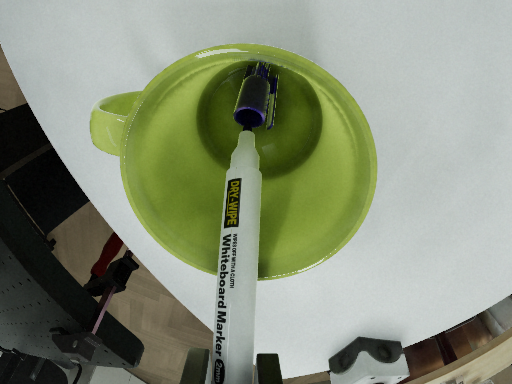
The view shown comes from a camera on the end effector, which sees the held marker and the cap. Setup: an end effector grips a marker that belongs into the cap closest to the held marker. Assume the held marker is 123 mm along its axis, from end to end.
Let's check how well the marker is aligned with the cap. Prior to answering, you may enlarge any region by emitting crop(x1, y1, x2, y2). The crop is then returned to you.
crop(190, 90, 290, 190)
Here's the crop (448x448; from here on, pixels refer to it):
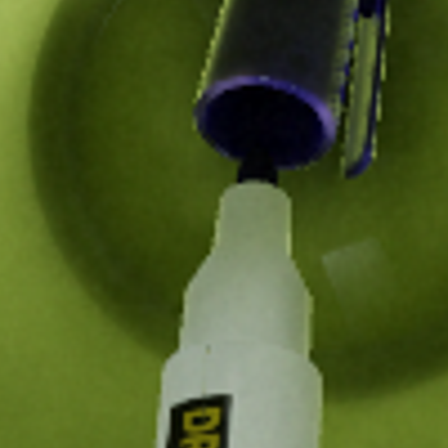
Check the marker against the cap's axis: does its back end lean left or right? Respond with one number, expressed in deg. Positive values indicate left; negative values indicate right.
-6
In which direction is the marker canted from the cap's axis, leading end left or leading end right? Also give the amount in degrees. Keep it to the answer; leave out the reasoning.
left, 6°
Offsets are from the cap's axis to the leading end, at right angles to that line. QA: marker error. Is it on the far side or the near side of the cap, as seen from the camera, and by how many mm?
Far side, 1.7 mm
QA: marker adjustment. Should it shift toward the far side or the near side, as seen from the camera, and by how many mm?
Near side, 1.7 mm
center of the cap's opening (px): [264, 127]
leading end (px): [259, 147]
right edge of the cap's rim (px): [324, 140]
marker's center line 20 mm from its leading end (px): [247, 303]
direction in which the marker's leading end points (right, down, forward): [0.04, -0.91, 0.42]
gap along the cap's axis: 1.6 mm
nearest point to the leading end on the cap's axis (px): [261, 138]
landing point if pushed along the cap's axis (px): [262, 136]
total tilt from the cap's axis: 6°
